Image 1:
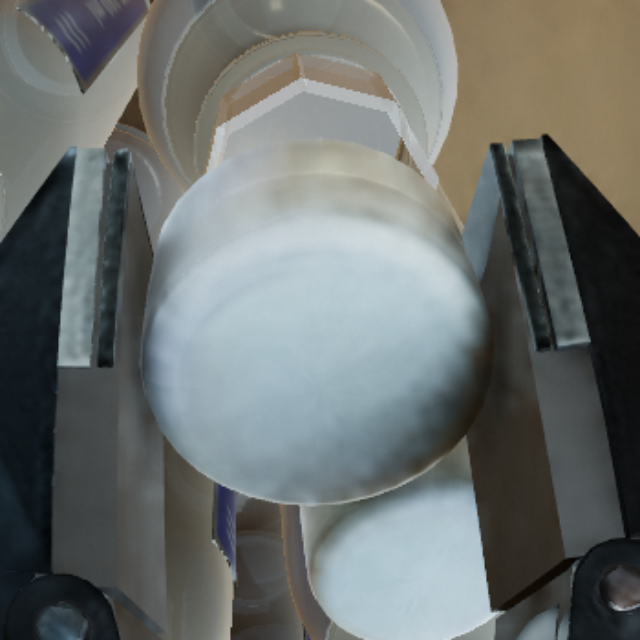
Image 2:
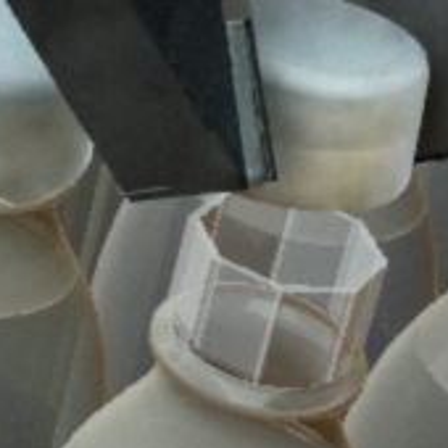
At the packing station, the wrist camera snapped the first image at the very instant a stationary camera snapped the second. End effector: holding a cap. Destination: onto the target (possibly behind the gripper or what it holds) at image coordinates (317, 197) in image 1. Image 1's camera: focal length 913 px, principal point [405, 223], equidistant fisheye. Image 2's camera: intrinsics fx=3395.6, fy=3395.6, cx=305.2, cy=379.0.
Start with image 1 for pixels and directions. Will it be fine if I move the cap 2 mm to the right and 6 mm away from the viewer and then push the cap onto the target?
Not yet. That move goes the wrong way. Swing the cap's rear end 6° toward the viewer, pivoting on its leading end. Move the cap 2 mm to the right and 6 mm toward the viewer. Then guide it straight on.
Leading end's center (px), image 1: [309, 280]
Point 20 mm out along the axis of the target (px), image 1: [332, 273]
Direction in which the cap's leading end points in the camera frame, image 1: [-0.14, -0.47, 0.87]
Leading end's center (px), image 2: [288, 159]
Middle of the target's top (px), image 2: [288, 239]
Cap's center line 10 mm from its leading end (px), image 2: [301, 90]
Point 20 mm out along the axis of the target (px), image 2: [324, 108]
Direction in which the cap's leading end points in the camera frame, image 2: [-0.18, 0.88, 0.44]
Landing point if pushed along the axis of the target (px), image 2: [273, 215]
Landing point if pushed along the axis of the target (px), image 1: [305, 247]
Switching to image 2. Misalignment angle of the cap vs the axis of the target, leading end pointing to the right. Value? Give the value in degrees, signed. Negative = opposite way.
4
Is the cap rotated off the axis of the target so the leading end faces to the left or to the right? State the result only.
Right
